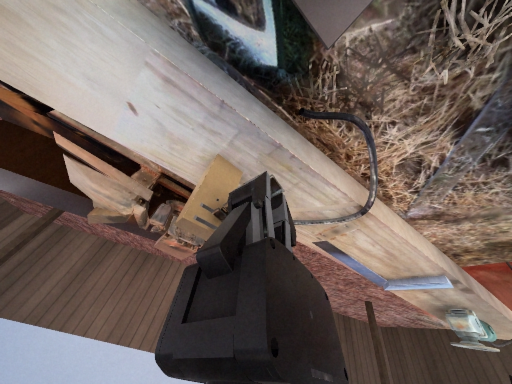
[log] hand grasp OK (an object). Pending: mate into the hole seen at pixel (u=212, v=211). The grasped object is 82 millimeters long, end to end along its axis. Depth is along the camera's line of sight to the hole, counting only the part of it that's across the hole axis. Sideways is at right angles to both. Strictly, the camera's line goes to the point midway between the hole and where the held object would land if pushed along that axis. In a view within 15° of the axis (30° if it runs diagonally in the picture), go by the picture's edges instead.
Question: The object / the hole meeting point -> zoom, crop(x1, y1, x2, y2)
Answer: crop(200, 160, 320, 280)
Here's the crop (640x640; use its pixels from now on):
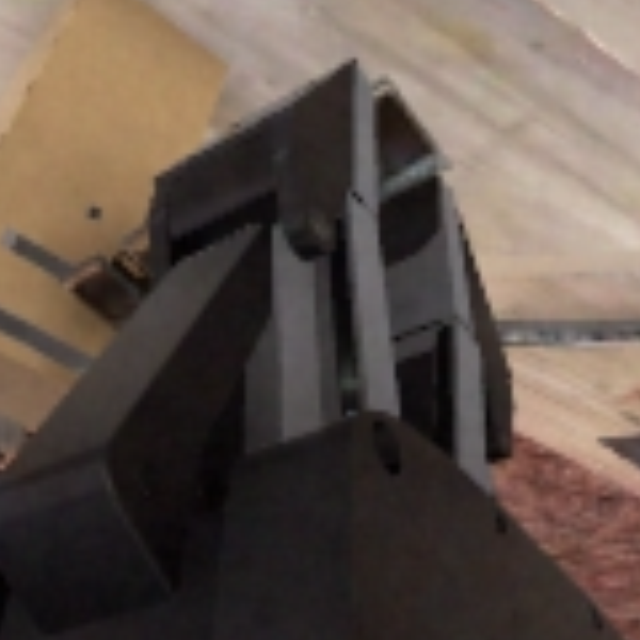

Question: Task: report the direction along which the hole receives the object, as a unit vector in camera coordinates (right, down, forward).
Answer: [-0.65, 0.40, 0.64]

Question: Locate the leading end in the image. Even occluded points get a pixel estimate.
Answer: (101, 315)

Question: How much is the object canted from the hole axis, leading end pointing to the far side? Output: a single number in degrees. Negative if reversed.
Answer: -23.5

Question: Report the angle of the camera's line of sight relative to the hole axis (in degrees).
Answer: 34.1

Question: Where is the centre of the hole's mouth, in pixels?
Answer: (69, 273)

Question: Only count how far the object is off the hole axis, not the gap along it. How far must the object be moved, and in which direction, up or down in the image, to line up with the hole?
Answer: 11.6 mm up

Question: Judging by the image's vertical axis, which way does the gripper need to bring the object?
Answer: Up

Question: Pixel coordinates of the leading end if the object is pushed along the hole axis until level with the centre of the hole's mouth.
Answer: (93, 319)

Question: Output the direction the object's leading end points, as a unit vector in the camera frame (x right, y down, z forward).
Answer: [-0.82, 0.49, 0.29]

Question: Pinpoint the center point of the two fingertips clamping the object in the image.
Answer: (349, 164)
